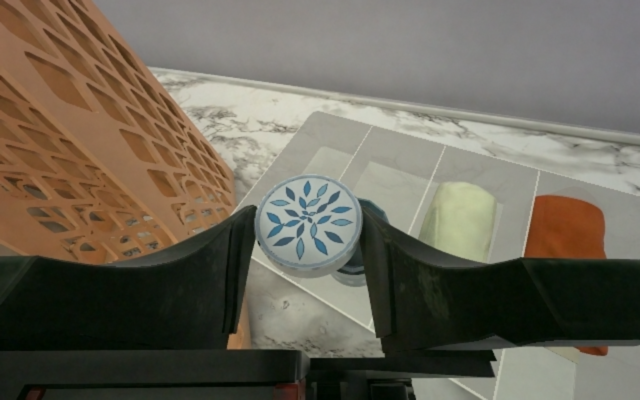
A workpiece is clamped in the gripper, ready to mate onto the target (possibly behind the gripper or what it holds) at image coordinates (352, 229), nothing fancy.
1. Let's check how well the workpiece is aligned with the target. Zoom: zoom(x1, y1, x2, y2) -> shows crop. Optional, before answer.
zoom(200, 120, 420, 340)
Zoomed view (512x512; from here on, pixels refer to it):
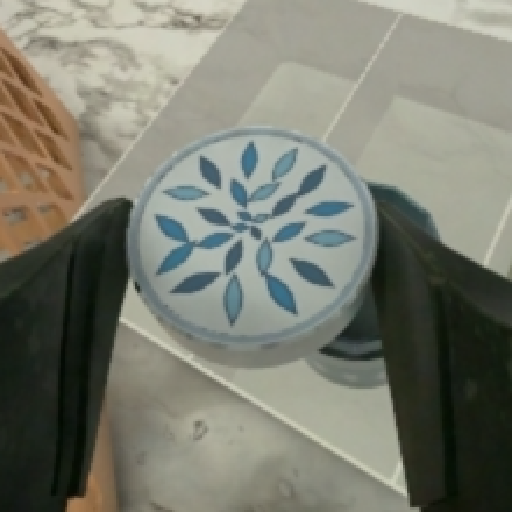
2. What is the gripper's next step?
Swing the workpiece's tail end 6° left, pivoting on its lower end. Move the workpiece 27.7 mm right and 2.6 mm away from the camera. Then guide it straight on.
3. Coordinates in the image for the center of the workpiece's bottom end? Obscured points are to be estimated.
(256, 250)
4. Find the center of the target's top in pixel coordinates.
(354, 254)
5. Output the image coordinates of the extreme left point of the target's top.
(268, 277)
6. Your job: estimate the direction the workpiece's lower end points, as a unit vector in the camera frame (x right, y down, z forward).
[0.05, 0.54, 0.84]
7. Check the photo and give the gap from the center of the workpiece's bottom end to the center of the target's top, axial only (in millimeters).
27.7 mm
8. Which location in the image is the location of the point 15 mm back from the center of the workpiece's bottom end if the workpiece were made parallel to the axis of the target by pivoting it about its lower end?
(245, 227)
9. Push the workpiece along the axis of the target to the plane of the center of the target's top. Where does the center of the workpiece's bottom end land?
(272, 284)
